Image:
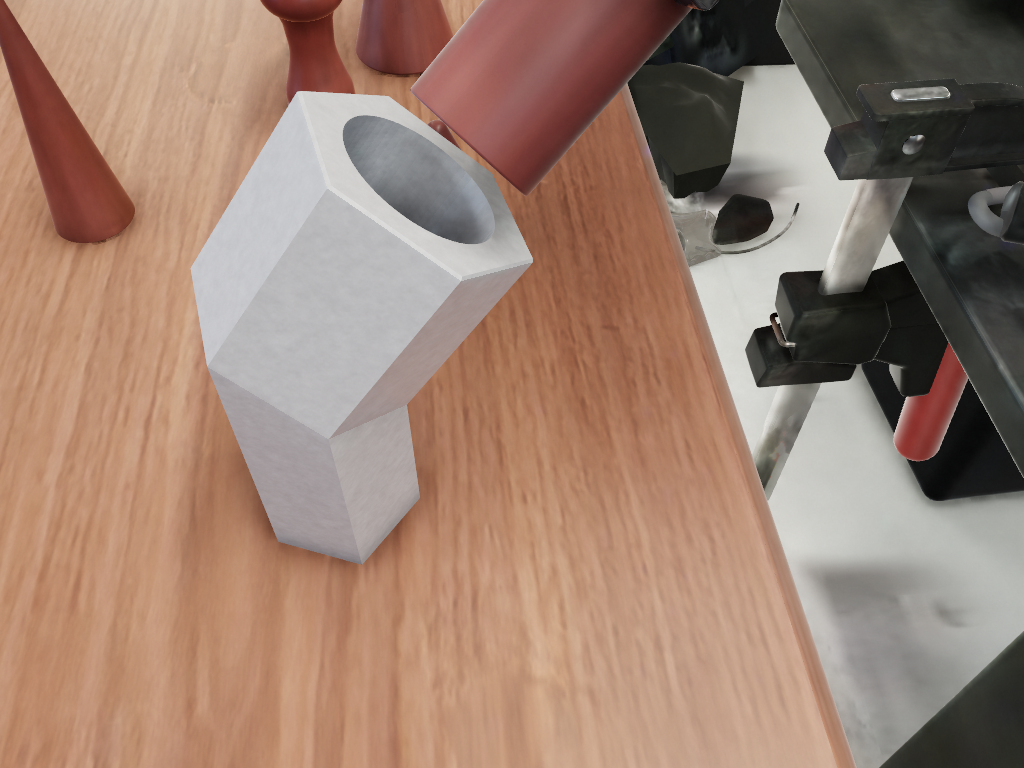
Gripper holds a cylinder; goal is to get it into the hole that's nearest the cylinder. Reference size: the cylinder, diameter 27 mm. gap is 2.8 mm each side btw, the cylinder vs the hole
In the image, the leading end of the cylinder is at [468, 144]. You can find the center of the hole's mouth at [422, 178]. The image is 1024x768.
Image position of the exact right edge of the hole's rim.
[493, 234]
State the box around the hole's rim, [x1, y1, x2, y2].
[342, 115, 494, 243]
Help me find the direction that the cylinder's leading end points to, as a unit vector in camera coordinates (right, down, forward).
[-0.66, 0.73, 0.17]
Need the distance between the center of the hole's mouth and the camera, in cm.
16.8 cm
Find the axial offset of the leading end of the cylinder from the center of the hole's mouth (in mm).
11.5 mm
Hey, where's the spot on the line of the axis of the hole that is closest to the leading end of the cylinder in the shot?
[457, 130]
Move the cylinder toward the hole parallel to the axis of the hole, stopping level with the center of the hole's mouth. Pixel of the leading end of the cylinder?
[432, 193]
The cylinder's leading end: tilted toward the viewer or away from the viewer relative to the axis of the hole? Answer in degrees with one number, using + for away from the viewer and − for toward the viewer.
-21
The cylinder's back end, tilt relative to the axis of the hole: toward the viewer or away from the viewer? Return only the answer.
away
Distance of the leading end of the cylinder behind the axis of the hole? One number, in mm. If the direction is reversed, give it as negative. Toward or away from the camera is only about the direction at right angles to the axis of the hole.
-2.2
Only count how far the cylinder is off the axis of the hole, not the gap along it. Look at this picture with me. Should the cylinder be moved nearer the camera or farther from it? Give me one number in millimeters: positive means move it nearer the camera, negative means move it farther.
-2.2 mm
